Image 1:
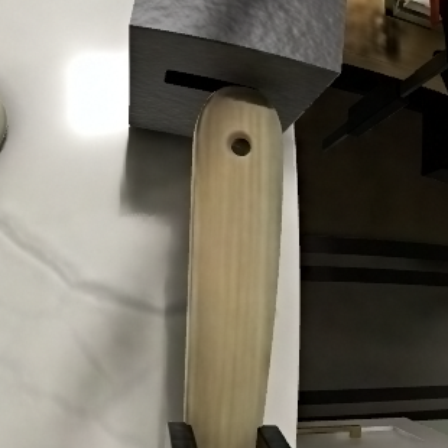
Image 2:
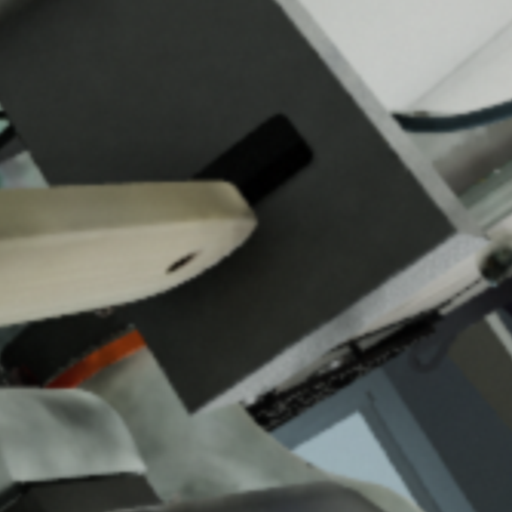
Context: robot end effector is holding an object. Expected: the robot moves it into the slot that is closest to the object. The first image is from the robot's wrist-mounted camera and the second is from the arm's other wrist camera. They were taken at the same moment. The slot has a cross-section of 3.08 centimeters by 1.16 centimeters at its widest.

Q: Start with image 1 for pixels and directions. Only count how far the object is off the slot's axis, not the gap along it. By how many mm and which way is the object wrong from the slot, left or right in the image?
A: 9.4 mm right
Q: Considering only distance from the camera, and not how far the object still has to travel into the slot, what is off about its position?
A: It is too close to the camera
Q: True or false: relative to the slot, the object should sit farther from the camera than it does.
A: True
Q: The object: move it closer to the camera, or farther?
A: Farther
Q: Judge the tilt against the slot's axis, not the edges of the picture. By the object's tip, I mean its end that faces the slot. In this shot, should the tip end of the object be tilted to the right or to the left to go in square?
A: It should be tilted to the right.
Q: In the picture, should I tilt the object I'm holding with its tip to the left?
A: No
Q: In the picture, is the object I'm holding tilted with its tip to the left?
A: Yes
